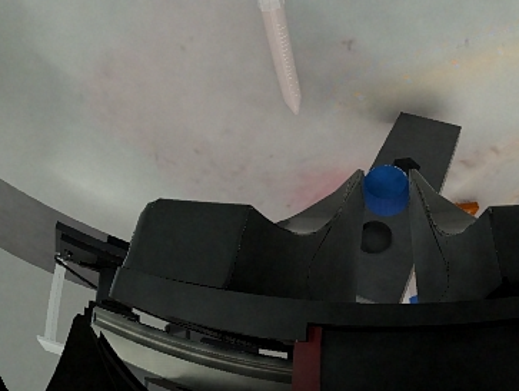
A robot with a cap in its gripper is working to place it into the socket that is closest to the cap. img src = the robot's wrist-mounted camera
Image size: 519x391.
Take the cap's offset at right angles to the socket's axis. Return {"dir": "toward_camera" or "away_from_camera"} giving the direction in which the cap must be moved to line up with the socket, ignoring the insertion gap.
{"dir": "away_from_camera"}

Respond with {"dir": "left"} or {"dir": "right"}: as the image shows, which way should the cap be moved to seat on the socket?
{"dir": "left"}

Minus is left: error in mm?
10.0 mm

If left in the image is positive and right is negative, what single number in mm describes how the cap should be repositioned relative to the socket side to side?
+10.0 mm
